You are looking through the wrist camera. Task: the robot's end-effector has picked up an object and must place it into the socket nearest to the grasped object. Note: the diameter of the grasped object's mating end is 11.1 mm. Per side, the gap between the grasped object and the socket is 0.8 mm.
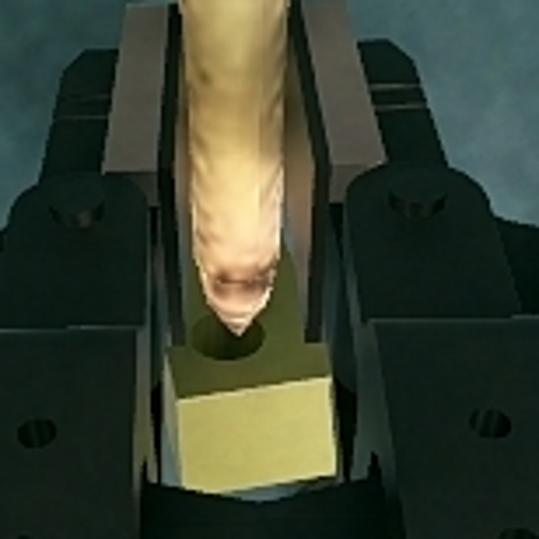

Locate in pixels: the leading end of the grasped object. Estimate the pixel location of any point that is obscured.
[237, 330]
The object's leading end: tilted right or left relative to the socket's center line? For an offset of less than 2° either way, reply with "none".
none
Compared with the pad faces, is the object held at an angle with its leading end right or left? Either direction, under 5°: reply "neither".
neither
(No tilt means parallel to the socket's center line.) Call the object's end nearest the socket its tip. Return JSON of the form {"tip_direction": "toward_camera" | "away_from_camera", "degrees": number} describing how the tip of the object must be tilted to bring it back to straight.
{"tip_direction": "toward_camera", "degrees": 13}
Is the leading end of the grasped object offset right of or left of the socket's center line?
right
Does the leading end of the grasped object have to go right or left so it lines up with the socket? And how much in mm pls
2 mm left
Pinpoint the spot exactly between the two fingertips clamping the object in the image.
[236, 105]
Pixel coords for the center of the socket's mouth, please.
[227, 335]
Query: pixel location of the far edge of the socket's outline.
[227, 311]
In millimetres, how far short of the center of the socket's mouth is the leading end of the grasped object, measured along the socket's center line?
3 mm
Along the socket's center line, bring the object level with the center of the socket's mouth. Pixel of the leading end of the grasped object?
[237, 344]
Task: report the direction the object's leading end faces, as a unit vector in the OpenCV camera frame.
[0.05, 0.56, 0.83]
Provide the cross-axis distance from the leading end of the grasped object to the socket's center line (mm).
3
